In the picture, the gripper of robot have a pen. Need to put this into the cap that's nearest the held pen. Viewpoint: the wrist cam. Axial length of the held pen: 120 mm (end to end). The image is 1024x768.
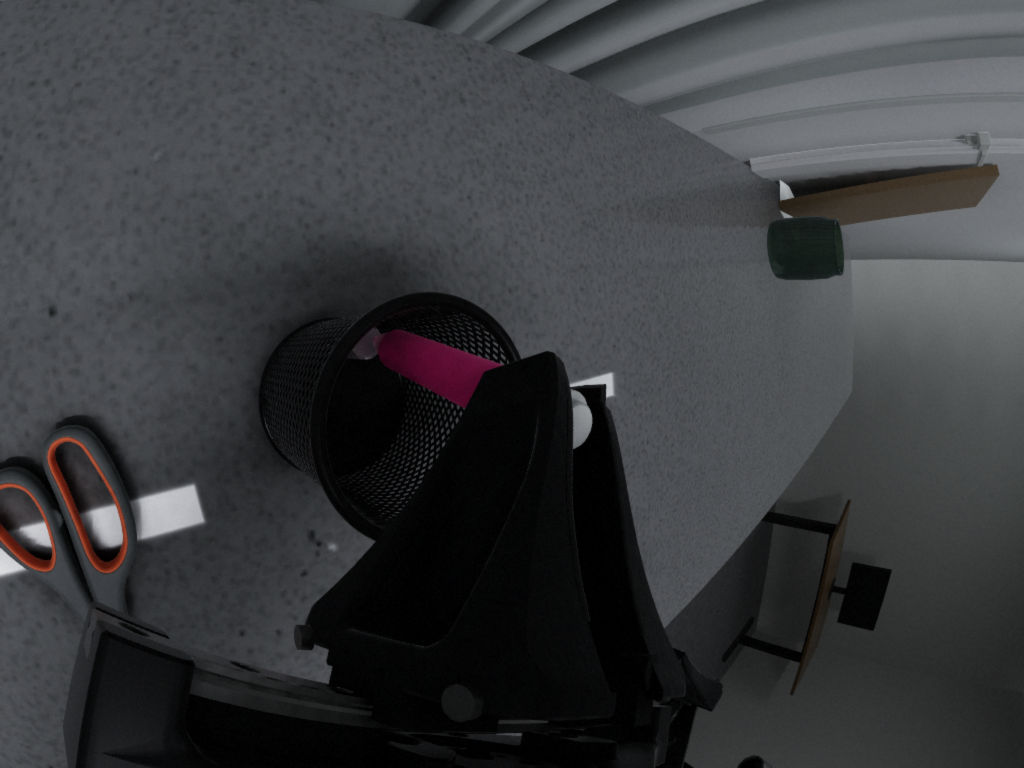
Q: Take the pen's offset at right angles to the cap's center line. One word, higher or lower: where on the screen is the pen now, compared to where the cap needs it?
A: higher

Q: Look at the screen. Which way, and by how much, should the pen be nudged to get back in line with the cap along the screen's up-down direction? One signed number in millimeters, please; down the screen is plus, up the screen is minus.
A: +0.7 mm

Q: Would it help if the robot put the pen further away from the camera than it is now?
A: Yes

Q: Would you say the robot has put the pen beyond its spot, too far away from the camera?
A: No

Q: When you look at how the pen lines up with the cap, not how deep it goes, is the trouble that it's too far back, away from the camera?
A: No

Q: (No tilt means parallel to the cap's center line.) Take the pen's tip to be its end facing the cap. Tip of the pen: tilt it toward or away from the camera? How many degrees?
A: Toward, 4°

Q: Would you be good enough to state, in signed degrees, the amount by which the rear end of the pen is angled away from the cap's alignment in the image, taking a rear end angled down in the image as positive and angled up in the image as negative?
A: +10°

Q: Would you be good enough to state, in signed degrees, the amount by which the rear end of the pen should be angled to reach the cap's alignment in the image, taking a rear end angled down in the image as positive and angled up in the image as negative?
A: -10°

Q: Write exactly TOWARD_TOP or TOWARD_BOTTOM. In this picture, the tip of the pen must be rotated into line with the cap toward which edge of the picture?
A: TOWARD_BOTTOM
